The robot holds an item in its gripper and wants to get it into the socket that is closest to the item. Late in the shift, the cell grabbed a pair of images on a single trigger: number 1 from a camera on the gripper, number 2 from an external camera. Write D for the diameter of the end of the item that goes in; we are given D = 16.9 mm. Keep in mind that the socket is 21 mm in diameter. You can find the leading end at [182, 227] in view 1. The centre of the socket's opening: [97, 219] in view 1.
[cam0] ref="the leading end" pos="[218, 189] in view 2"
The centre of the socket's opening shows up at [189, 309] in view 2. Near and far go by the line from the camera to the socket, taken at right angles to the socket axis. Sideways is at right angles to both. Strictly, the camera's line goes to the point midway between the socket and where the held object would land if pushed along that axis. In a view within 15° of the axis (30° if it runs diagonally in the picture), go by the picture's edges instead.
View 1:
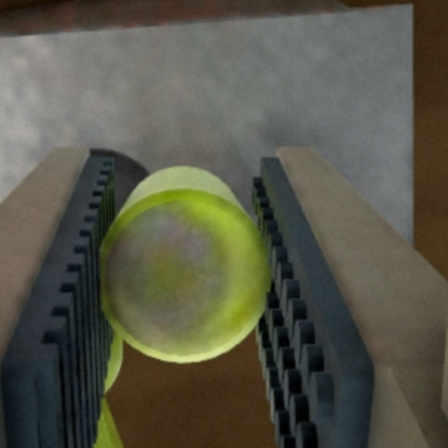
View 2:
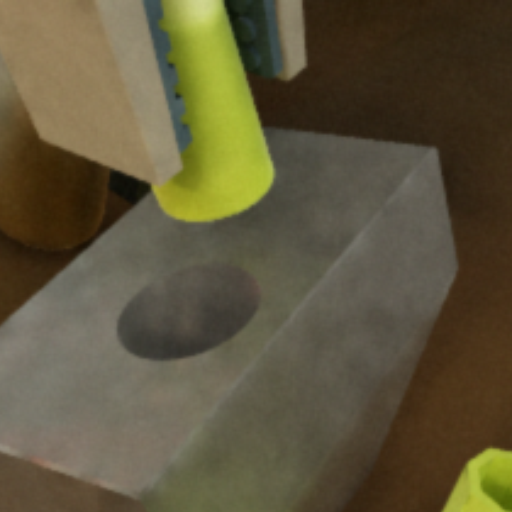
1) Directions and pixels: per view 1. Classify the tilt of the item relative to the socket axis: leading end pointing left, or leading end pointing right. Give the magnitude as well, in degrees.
0°

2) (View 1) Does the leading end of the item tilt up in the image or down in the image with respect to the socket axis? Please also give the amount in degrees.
up, 1°

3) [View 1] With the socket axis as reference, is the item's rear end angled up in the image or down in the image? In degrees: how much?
down, 1°
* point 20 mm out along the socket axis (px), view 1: [83, 237]
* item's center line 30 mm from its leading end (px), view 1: [183, 267]
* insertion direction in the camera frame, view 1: [0.01, -0.24, 0.97]
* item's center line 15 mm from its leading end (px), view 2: [183, 94]
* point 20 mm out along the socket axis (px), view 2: [138, 192]
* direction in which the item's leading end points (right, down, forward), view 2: [0.16, 0.72, 0.67]
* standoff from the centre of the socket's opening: 12.0 mm
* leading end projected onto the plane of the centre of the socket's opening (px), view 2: [242, 256]
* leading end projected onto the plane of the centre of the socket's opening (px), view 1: [181, 217]
